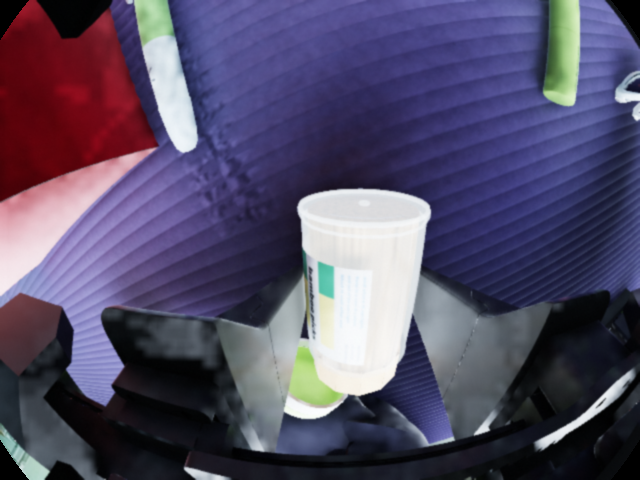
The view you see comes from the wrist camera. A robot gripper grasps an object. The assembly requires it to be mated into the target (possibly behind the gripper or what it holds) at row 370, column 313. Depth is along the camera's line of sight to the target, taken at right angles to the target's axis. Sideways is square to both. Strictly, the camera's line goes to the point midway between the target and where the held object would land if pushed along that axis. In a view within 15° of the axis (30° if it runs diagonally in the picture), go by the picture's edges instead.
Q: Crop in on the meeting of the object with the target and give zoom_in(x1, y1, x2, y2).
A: zoom_in(180, 130, 530, 480)
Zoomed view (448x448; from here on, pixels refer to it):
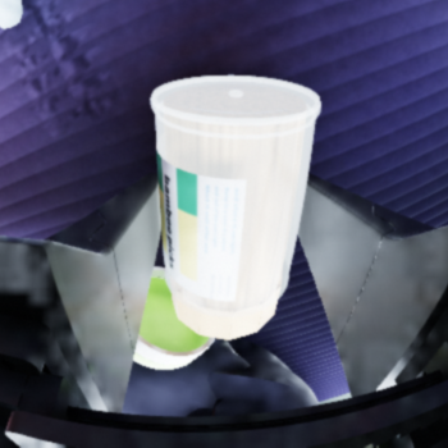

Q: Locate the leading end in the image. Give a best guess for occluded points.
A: (224, 297)

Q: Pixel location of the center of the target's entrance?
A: (170, 308)

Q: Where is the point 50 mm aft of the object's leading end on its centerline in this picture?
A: (232, 182)

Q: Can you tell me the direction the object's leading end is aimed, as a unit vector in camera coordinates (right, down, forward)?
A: [0.03, 0.92, 0.38]

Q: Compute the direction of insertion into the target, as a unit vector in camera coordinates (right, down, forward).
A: [-0.42, 0.81, 0.40]

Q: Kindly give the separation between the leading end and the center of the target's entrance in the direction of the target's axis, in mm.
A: 20.5 mm

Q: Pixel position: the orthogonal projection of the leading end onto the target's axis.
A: (192, 280)
